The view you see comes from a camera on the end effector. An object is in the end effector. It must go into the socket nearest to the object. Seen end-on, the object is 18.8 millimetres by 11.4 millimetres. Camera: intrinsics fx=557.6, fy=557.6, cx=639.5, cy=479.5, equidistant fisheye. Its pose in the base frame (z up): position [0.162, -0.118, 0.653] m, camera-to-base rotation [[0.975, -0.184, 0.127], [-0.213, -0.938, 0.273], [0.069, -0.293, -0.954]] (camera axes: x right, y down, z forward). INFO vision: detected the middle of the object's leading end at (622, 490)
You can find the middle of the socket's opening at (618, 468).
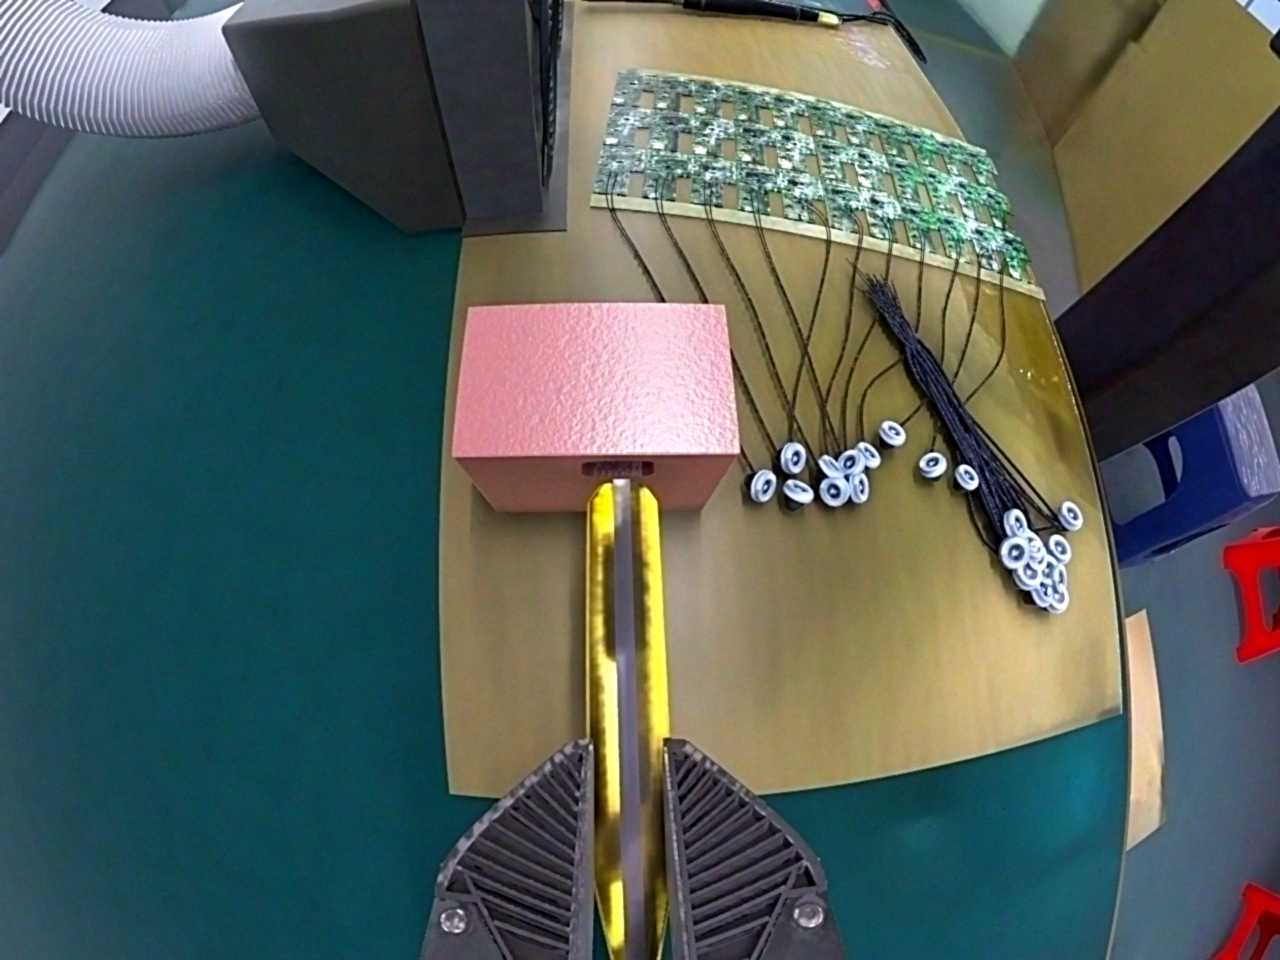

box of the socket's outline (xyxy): [580, 460, 656, 476]
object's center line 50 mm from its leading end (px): (626, 669)
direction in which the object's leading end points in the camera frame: [-0.03, -0.85, 0.53]
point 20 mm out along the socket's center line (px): (619, 536)
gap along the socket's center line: 8.0 mm
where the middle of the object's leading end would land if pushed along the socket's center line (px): (621, 463)
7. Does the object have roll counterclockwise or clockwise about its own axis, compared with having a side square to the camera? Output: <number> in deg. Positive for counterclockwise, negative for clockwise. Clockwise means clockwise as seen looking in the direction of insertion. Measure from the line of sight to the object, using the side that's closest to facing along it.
+1
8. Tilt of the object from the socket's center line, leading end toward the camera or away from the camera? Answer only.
away
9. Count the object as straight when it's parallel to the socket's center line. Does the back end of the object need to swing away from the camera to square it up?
Yes
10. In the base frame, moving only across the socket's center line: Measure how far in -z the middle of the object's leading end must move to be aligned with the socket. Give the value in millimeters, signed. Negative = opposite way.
+5.1
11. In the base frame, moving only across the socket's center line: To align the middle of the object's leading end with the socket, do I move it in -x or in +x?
-x
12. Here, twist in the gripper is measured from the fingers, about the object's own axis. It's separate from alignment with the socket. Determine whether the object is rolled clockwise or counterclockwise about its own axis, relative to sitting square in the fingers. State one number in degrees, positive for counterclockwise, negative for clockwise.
+1
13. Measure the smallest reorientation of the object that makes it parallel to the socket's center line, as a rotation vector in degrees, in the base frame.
[15, -3, 1]
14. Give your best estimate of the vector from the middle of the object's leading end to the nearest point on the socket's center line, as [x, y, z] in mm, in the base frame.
[-0.8, 0.1, -5.1]
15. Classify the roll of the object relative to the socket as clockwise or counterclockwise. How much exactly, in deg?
counterclockwise, 2°
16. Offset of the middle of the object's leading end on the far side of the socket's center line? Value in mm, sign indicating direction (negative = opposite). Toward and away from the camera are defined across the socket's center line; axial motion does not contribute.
-5.0
